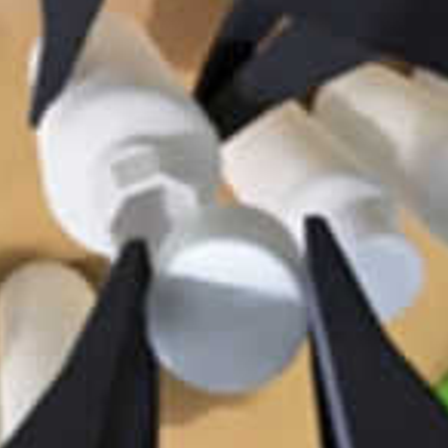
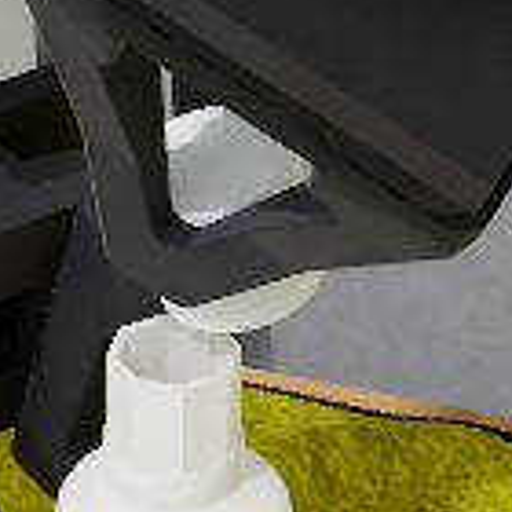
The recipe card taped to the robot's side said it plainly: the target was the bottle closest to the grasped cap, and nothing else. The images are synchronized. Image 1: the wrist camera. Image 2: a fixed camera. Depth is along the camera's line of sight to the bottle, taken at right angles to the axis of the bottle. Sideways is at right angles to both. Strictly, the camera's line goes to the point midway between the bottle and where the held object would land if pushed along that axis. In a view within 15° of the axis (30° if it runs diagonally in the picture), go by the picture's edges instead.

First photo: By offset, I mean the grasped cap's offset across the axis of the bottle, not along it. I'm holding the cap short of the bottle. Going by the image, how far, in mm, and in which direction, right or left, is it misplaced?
8.0 mm, right
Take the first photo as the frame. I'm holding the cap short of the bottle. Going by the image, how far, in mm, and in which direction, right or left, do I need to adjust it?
8.0 mm, left
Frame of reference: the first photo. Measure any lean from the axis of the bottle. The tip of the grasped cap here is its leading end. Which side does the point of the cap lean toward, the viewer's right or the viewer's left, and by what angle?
The viewer's right, 11°
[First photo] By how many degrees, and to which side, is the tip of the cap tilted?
11° to the right
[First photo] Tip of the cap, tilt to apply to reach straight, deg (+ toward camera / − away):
12°
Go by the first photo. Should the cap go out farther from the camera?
No
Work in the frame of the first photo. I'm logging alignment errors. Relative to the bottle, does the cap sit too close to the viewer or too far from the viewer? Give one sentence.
It sits too far from the viewer.
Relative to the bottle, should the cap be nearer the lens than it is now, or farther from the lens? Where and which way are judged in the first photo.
Nearer
